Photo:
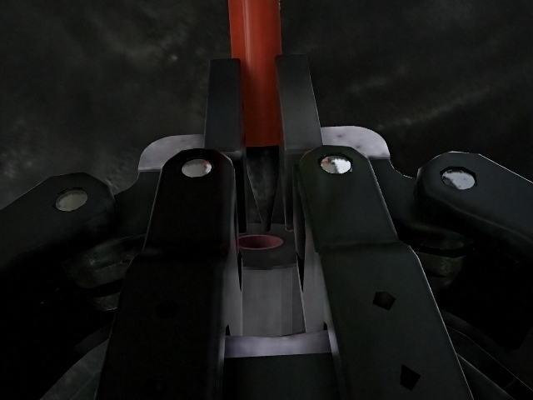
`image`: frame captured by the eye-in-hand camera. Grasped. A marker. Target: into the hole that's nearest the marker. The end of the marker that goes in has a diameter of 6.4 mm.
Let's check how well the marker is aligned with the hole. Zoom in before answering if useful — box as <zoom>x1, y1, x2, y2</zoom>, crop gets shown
<zoom>200, 90, 360, 250</zoom>
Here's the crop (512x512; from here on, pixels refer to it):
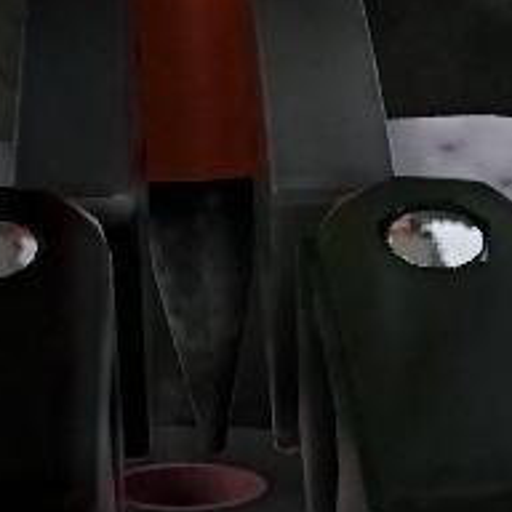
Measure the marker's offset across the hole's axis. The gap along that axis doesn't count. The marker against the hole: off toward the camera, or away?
away
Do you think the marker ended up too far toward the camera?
No
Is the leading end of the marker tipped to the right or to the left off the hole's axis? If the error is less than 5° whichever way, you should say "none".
none
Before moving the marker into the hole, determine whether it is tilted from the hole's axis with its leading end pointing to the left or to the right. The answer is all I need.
Right
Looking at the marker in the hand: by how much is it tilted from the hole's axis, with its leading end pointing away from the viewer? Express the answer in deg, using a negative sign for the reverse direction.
-1
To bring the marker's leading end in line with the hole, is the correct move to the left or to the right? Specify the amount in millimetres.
2.6 mm left
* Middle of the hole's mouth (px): (183, 485)
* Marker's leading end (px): (215, 453)
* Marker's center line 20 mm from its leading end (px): (200, 203)
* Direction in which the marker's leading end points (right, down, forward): [0.06, 0.98, 0.19]
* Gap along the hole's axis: 2.0 mm
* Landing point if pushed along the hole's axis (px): (215, 477)
